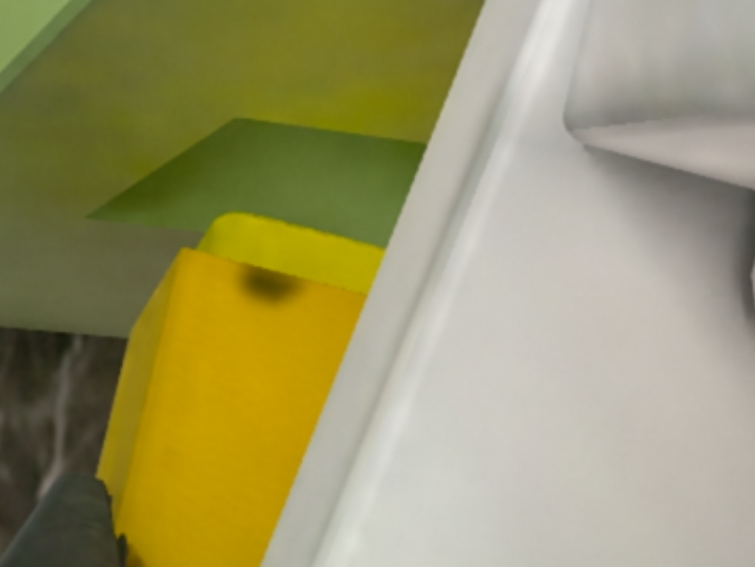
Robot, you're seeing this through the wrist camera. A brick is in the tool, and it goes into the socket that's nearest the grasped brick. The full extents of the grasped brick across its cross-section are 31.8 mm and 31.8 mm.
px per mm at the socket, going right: 11.6
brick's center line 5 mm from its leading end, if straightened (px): x=348, y=344
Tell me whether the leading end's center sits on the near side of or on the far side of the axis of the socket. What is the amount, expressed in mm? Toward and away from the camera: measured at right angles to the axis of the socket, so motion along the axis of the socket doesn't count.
near side, 2.4 mm
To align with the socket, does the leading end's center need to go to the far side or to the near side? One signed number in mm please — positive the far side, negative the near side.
2.4
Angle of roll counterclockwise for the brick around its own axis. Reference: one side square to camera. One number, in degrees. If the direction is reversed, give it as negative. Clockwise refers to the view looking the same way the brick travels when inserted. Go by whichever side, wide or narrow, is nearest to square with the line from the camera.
-11
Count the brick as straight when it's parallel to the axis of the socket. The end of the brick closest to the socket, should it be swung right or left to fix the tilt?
It should be swung left.
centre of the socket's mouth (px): x=349, y=198
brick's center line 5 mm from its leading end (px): x=337, y=342
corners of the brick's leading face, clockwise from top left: x=222, y=204, x=553, y=291, x=454, y=353, x=173, y=280
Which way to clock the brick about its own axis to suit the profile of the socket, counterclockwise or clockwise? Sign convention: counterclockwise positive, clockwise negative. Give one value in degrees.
-13
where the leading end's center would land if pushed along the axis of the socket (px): x=349, y=191
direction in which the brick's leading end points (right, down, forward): [0.22, -0.94, 0.27]
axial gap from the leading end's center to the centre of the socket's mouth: 8.2 mm
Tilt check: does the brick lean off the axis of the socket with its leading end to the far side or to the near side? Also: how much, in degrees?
far side, 4 deg
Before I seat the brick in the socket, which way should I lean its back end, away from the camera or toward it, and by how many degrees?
Away from the camera, by 4 degrees.
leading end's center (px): x=348, y=285
